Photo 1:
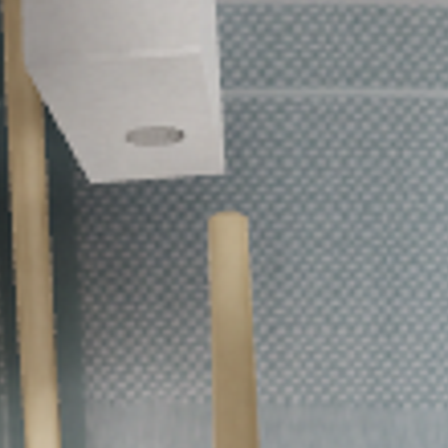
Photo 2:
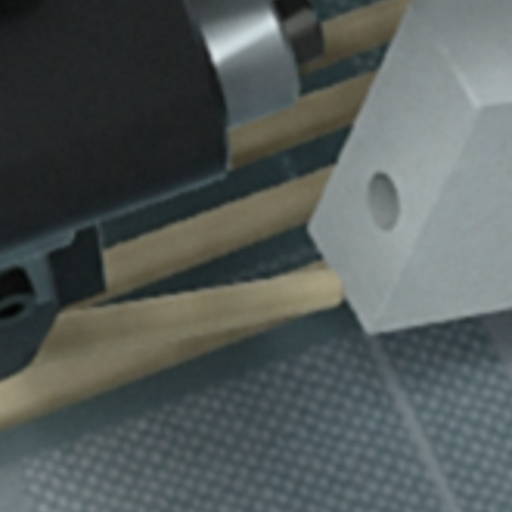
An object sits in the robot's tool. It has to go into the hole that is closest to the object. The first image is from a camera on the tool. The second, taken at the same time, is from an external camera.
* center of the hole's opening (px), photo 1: (154, 136)
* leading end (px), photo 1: (227, 213)
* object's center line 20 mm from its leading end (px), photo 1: (234, 399)
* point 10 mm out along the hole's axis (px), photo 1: (158, 227)
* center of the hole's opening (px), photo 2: (383, 201)
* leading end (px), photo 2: (337, 287)
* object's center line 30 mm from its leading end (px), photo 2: (88, 333)
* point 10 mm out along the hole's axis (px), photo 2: (304, 215)
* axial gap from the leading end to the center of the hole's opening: 7.7 mm
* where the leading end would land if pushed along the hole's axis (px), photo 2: (398, 275)
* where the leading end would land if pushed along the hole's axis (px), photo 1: (223, 145)
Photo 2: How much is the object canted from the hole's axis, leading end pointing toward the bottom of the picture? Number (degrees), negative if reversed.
0
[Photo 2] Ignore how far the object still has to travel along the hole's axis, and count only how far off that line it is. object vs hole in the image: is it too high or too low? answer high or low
low
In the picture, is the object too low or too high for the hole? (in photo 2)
It's too low in the picture.
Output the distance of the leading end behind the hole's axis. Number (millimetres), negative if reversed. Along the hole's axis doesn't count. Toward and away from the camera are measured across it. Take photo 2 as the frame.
-0.5
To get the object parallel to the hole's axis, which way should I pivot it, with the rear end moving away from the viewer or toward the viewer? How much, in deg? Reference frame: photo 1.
toward, 1 deg
